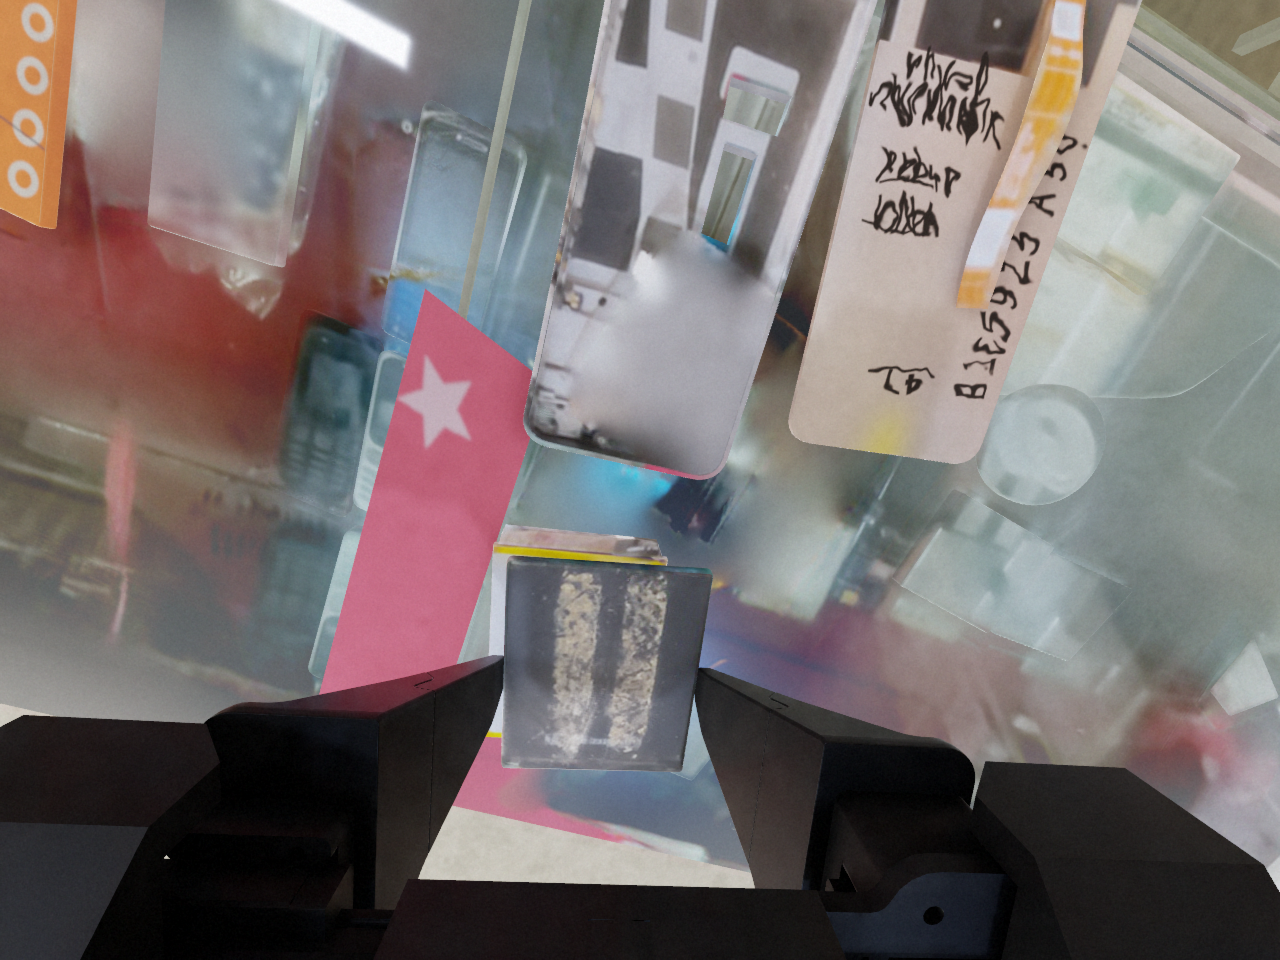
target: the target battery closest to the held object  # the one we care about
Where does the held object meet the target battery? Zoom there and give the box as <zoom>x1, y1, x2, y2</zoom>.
<zoom>290, 340, 790, 840</zoom>
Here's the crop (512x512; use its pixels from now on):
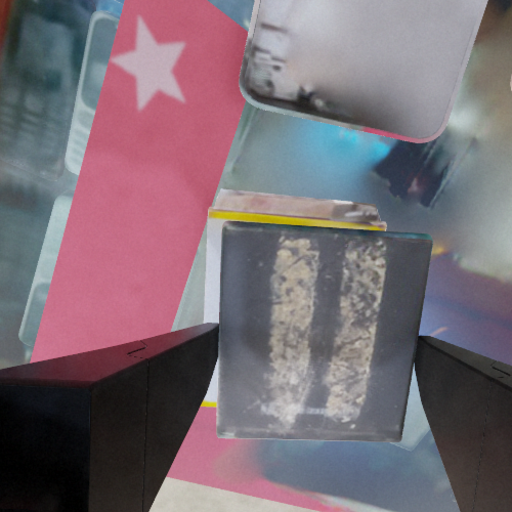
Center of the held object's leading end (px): [319, 335]
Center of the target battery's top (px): [288, 321]
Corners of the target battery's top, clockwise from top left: [205, 209], [388, 225], [358, 415], [198, 408]
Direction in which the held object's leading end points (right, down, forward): [-0.07, -0.29, 0.95]
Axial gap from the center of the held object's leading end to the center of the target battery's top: 22.8 mm
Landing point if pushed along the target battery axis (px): [320, 291]
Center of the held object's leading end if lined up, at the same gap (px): [283, 368]
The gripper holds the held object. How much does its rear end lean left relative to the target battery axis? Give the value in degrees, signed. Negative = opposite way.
-0.4
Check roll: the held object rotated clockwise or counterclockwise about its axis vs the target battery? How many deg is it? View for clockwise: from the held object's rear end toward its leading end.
Counterclockwise, 1.2 deg
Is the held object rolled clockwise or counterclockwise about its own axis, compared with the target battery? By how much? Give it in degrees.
Counterclockwise, 1.2 deg
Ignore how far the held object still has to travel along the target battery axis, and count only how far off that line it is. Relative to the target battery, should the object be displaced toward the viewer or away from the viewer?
Away from the viewer
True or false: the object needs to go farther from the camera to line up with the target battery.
True
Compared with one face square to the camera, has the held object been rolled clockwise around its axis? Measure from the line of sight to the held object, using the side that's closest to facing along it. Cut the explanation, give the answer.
Yes
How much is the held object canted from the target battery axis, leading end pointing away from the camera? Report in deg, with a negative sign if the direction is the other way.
1.1
